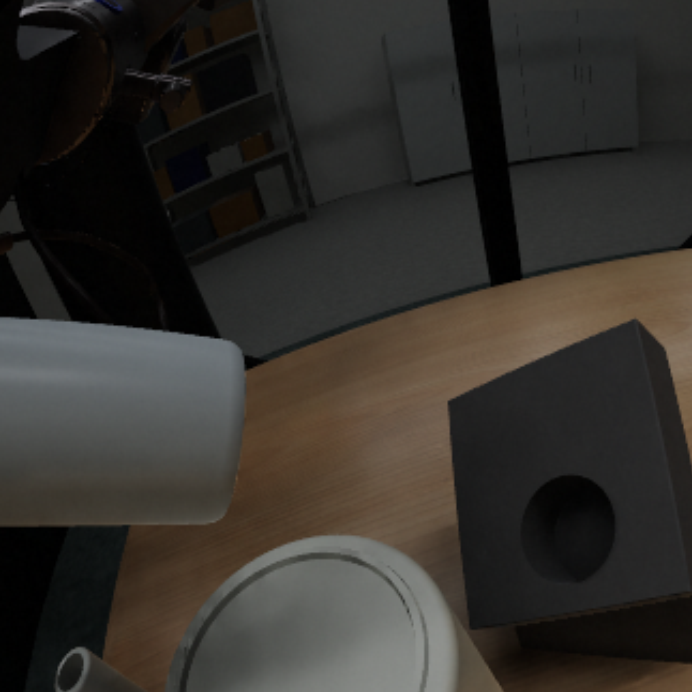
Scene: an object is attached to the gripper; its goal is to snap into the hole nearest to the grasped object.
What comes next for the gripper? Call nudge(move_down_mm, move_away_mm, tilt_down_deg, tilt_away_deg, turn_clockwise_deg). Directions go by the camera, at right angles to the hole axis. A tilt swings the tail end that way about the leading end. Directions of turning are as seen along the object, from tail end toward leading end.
nudge(4.3, 4.6, -8, -8, 0)
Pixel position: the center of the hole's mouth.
(565, 529)
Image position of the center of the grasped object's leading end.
(225, 432)
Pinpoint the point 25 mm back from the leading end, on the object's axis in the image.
(48, 423)
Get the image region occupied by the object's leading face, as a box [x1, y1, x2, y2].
[207, 343, 249, 522]
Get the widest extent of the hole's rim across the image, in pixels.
110 px
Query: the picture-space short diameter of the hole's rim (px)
93 px
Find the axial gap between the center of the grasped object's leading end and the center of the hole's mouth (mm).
97 mm
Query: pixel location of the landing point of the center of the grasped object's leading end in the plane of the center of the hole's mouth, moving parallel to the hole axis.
(583, 516)
